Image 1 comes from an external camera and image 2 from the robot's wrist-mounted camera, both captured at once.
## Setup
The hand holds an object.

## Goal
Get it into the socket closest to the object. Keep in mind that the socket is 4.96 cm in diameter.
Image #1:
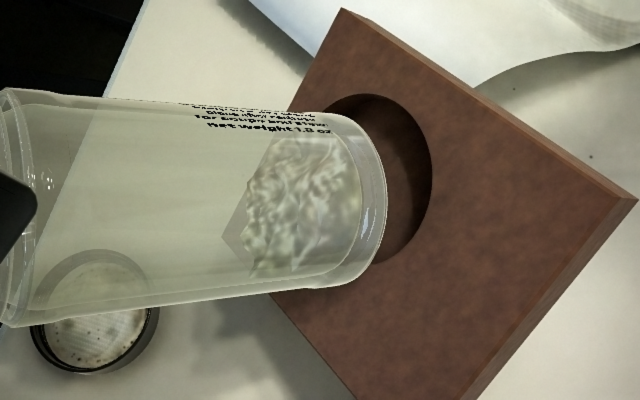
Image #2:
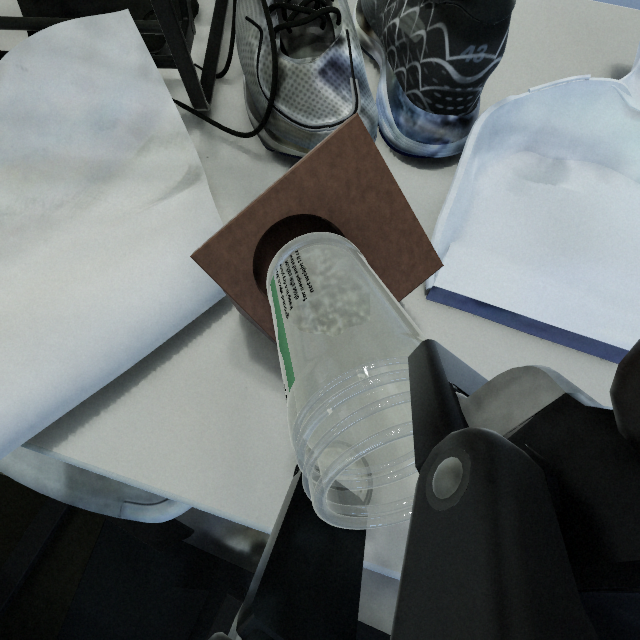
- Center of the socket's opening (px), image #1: (356, 179)
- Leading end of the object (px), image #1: (332, 199)
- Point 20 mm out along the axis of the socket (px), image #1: (310, 175)
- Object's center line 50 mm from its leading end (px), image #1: (163, 204)
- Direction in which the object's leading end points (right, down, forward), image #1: [0.81, -0.02, 0.59]
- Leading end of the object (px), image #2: (316, 279)
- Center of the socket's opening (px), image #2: (304, 267)
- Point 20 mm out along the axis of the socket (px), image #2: (313, 276)
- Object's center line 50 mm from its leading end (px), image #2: (345, 345)
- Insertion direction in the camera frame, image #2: [-0.23, -0.35, 0.91]
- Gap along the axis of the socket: 6.3 mm
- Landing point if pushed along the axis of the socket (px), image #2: (313, 276)
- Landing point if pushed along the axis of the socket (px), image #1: (346, 200)

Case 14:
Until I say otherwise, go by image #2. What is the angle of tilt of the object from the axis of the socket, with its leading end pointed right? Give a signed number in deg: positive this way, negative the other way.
1

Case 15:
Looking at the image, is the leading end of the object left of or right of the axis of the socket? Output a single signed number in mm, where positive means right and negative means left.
4.7

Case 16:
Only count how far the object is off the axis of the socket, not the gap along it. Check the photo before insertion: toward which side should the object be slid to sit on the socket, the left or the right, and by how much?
The left, 4.7 mm

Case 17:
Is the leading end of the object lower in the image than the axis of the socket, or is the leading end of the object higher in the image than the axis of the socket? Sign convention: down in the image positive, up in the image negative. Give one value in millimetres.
4.9

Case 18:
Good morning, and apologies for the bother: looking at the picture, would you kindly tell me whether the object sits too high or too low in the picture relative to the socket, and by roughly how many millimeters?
Too low, by 4.9 mm

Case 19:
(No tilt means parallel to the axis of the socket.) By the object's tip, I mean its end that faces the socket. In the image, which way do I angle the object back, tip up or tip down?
Tip down

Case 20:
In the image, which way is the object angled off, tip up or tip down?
Tip up

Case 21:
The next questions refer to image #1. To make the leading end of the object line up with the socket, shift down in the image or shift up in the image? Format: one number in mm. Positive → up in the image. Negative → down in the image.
6.1

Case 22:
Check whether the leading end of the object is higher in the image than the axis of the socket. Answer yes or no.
No

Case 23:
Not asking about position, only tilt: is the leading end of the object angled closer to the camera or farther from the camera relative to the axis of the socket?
Closer

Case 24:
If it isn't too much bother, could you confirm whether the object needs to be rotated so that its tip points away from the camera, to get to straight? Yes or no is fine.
Yes
